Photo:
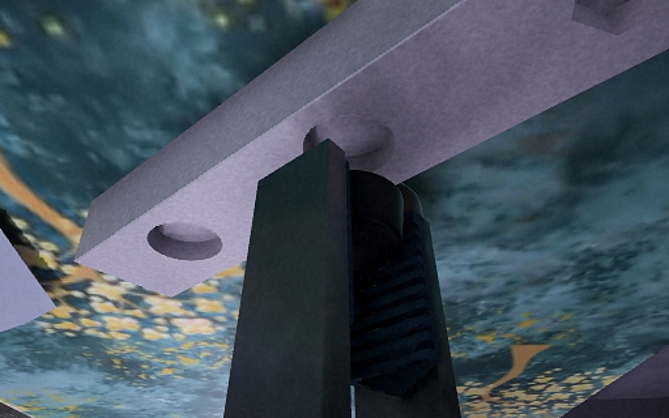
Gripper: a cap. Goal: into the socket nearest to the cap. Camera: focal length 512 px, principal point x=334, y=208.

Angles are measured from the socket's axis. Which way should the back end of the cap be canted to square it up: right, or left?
It should be canted right.
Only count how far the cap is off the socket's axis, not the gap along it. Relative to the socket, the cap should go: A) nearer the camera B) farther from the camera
B
